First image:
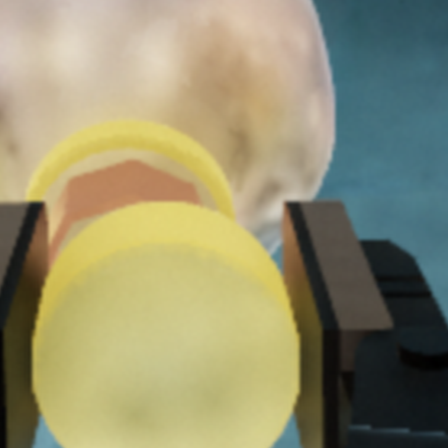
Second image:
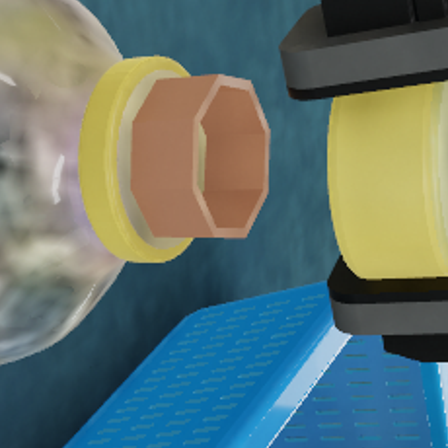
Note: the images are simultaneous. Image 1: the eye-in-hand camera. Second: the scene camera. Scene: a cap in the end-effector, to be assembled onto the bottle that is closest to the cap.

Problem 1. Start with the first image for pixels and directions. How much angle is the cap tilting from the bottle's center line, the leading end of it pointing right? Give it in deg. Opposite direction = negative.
0
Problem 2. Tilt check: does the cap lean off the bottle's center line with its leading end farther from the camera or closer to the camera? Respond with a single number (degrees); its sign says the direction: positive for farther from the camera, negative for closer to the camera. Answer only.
8
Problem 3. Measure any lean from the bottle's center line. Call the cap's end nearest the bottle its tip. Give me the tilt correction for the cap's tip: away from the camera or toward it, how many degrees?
Toward the camera, 8°
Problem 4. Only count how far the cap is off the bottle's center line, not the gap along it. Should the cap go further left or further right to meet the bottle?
left
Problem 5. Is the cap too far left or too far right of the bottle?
right
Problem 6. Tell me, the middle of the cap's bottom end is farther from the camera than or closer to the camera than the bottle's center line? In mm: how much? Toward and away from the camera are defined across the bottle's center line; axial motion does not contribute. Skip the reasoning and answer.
closer, 5 mm
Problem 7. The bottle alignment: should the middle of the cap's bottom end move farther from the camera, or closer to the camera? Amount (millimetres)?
farther, 5 mm
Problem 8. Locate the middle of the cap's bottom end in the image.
(164, 315)
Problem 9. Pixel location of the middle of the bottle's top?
(127, 276)
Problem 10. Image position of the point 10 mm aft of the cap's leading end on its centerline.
(165, 356)
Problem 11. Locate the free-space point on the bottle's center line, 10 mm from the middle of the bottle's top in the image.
(125, 321)
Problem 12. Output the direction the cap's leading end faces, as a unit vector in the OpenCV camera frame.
[0.01, -0.13, 0.99]
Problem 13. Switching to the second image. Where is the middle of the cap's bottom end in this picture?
(355, 172)
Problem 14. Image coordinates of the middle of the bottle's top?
(232, 157)
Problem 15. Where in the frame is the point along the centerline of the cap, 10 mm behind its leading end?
(430, 166)
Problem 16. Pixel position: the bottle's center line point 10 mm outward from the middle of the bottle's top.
(298, 155)
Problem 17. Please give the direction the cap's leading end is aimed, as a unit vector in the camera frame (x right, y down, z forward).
[-0.85, 0.00, 0.53]
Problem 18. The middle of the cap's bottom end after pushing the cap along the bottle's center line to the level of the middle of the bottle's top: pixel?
(252, 175)
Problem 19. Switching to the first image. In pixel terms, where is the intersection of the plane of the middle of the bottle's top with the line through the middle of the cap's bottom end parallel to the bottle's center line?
(162, 245)
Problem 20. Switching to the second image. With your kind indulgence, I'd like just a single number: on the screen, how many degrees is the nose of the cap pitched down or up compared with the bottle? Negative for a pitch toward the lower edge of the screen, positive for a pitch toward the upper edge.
-3°
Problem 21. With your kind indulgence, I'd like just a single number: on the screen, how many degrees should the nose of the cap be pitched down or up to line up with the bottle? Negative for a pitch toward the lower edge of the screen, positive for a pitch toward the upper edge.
+3°
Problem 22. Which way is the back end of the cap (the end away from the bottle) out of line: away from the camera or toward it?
Away from the camera
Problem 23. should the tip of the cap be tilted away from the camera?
yes
